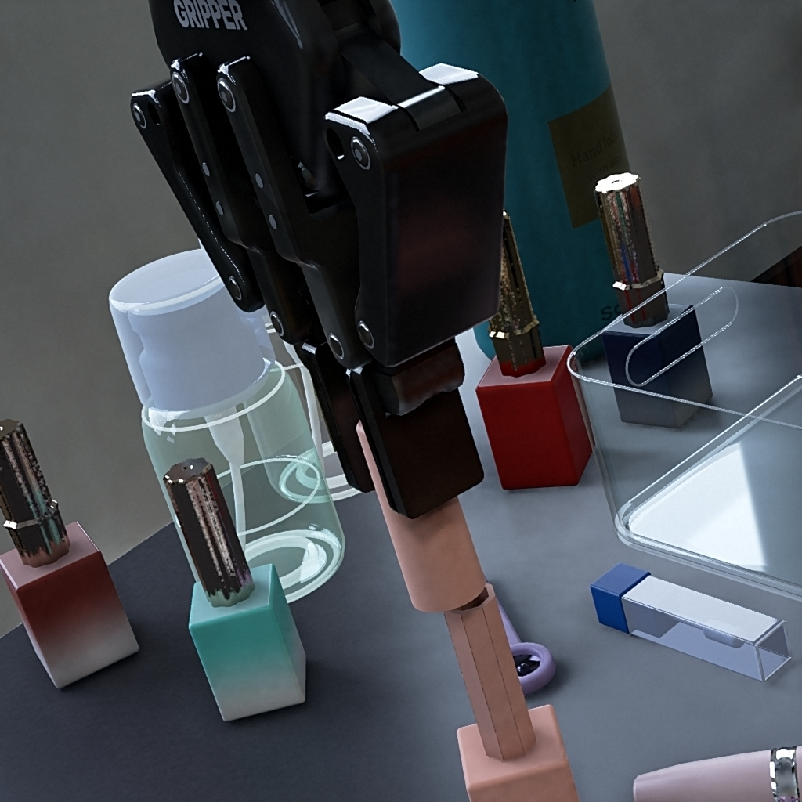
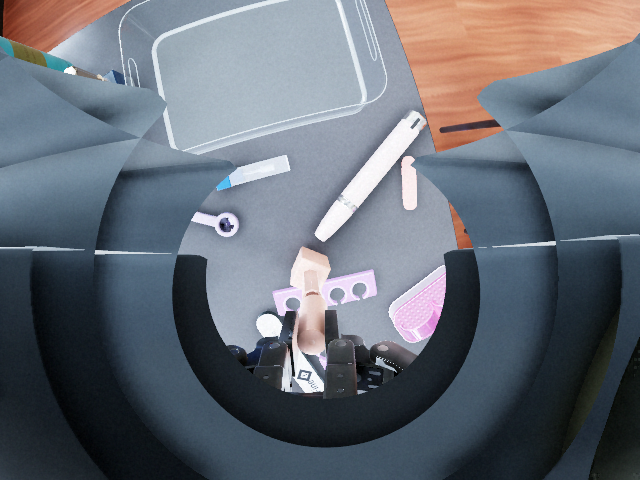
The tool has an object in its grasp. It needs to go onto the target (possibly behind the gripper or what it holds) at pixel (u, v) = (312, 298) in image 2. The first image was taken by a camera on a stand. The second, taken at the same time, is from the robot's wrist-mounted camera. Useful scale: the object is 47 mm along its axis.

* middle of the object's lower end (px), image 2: (313, 306)
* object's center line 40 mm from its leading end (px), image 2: (312, 336)

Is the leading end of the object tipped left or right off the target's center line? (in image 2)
right

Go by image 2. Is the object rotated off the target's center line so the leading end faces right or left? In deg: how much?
right, 4 deg
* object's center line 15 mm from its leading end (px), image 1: (430, 536)

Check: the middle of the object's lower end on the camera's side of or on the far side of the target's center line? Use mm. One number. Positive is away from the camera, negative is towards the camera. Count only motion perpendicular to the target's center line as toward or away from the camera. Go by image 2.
4

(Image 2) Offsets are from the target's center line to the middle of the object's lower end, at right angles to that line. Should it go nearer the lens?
Yes
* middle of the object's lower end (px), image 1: (448, 591)
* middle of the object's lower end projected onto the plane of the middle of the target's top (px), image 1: (453, 607)
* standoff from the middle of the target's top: 4 mm
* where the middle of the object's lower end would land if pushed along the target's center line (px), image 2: (313, 304)
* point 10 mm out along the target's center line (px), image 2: (312, 304)
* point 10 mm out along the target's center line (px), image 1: (457, 562)
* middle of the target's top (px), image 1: (467, 597)
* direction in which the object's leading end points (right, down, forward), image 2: [0.01, -0.22, 0.97]
